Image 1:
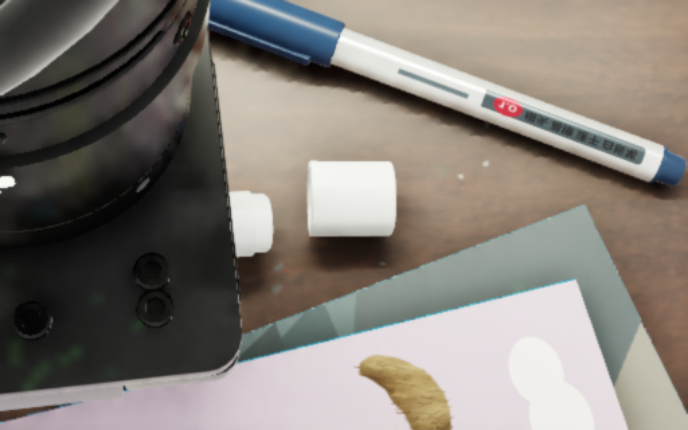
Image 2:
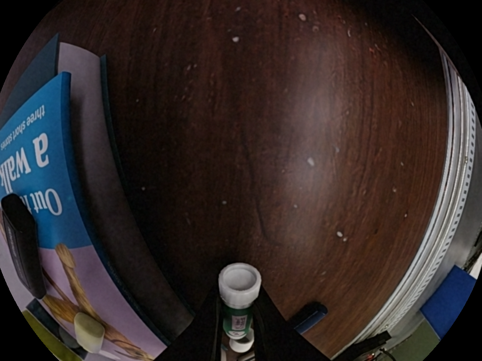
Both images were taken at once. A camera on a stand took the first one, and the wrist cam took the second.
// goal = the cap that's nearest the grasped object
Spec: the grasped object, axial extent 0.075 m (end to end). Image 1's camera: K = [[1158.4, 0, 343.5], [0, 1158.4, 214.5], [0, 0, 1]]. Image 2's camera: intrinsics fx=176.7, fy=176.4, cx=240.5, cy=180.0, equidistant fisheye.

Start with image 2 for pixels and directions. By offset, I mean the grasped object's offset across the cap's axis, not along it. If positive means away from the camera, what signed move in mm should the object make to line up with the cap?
+4 mm

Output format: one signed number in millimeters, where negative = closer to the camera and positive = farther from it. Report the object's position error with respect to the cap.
-4

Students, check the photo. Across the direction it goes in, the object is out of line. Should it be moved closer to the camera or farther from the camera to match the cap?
Farther

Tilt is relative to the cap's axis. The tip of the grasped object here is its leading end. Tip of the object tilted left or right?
Right

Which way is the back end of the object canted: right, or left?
It's canted left.

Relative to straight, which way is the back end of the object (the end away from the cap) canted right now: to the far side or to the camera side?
Camera side

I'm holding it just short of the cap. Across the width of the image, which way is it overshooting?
To the left.

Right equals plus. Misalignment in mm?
-6 mm
